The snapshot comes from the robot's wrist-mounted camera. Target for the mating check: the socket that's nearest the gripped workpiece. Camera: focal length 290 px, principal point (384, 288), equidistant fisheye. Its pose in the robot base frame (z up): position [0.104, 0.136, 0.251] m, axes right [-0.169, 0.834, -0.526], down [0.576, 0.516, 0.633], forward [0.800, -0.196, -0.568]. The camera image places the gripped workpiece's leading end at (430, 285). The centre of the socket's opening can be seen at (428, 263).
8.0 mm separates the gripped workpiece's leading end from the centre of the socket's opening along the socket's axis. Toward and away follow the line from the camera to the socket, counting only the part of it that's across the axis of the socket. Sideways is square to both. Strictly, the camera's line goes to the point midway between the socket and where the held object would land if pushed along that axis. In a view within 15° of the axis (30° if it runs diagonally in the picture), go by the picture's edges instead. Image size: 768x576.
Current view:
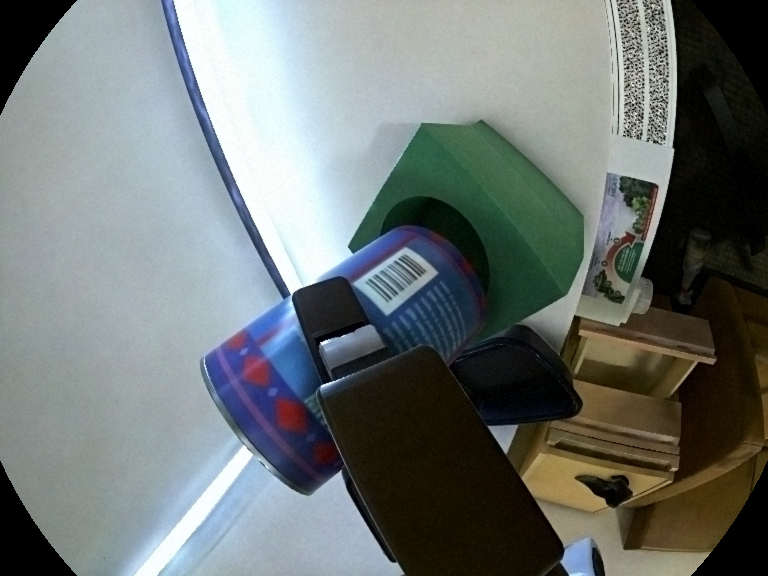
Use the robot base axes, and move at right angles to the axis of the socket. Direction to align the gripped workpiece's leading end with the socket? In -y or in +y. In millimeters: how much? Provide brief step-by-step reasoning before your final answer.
Move down in the image ≈ -11.2 mm, along [0.37, 0.88, 0.29]
Move away from the camera ≈ 0.1 mm, along [0.92, -0.39, 0.02]
y: -11.2 × 0.88 + 0.1 × -0.39 = -9.9 mm
=> -y, 9.9 mm
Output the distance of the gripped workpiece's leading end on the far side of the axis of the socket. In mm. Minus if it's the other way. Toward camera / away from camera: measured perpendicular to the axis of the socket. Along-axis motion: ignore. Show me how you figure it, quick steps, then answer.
Leading end at (430, 285), socket at (428, 263)
Gap along the axis ≈ 8.0 mm
Pushed straight in, it lands at (438, 280)
Its miss has a component of 0.1 px towards the camera
Scale that way ≈ 1.28 px/mm
Offset = 0.1 / 1.28 = 0.1 mm
=> -0.1
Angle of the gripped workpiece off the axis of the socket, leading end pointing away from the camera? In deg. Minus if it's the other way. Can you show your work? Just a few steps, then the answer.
If it were straight, the gripped workpiece would be seen about 45° from end-on
It's seen about 55° from end-on
Its tail end leans 55 - 45 = 10° away from the camera, so its leading end points towards the camera
=> -10
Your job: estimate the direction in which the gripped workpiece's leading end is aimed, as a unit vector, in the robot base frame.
[-0.06, 0.22, -0.97]
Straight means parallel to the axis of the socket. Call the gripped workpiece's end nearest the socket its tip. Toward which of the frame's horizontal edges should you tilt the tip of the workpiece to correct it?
Toward the bottom edge
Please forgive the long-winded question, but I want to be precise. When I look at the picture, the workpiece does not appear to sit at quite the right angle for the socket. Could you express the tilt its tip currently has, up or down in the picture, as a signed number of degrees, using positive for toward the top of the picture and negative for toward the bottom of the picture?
+6°
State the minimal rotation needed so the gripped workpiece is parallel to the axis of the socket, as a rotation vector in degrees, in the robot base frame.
[2, -11, -3]
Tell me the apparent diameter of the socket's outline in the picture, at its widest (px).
135 px
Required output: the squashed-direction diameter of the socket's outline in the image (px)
99 px
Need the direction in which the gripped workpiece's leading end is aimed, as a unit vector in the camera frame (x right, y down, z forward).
[0.71, -0.53, 0.46]
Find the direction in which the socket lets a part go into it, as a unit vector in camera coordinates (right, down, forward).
[0.70, -0.40, 0.60]
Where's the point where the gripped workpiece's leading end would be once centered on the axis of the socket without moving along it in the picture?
(419, 268)
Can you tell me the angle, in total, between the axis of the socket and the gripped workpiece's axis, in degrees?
11 deg
